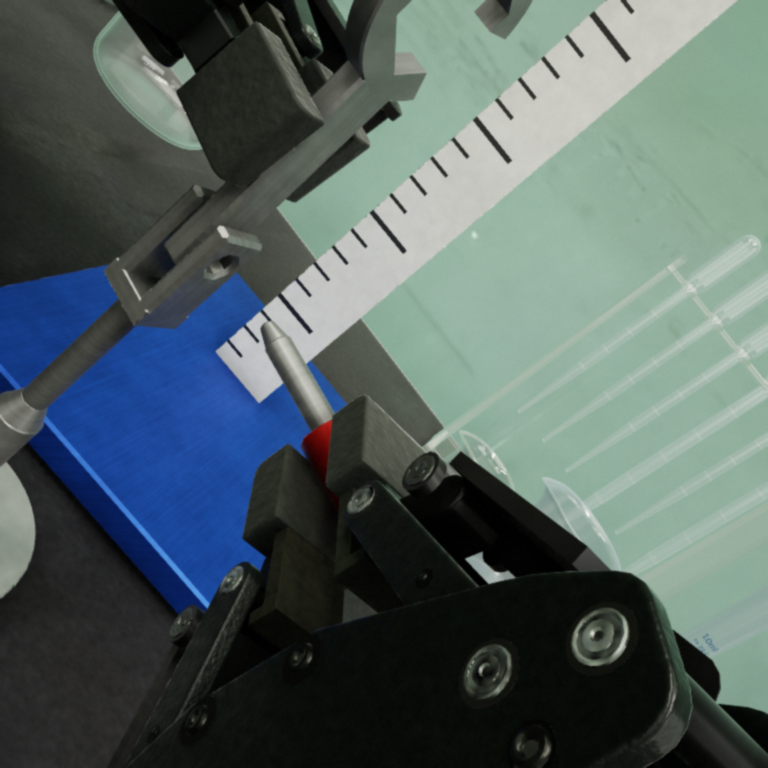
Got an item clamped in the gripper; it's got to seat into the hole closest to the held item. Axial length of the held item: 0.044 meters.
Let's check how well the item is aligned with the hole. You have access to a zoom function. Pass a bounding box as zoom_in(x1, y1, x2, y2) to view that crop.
zoom_in(120, 190, 390, 460)
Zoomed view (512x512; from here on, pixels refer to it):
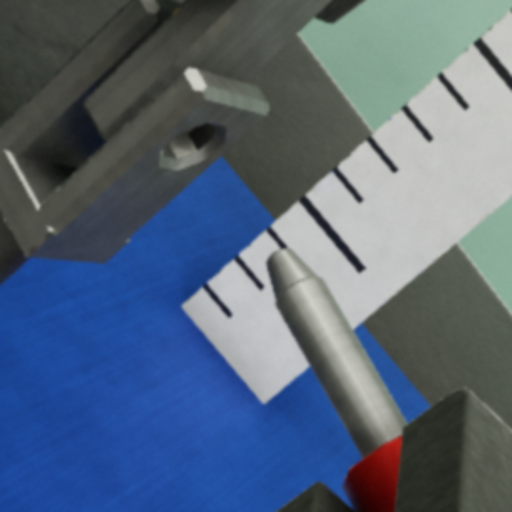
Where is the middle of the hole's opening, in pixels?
(192, 145)
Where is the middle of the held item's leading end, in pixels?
(277, 254)
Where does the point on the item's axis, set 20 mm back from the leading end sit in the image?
(382, 437)
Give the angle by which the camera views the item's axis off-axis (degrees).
69 deg
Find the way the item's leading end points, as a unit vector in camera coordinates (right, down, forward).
[-0.50, -0.83, 0.22]
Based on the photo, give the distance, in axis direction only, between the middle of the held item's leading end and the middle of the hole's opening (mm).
15.2 mm
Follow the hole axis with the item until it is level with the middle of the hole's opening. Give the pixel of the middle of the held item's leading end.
(200, 124)
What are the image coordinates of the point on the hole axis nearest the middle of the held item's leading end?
(267, 273)
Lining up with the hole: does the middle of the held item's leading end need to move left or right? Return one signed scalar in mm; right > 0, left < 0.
-1.7
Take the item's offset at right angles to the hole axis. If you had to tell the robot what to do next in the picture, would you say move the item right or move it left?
I'd say move it left.
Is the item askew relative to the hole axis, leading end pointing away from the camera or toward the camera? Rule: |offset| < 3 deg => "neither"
neither
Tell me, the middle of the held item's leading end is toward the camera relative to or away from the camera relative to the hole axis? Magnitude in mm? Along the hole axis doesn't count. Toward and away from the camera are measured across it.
Toward, 3.0 mm
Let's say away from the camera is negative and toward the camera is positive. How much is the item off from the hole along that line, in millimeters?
+3.0 mm
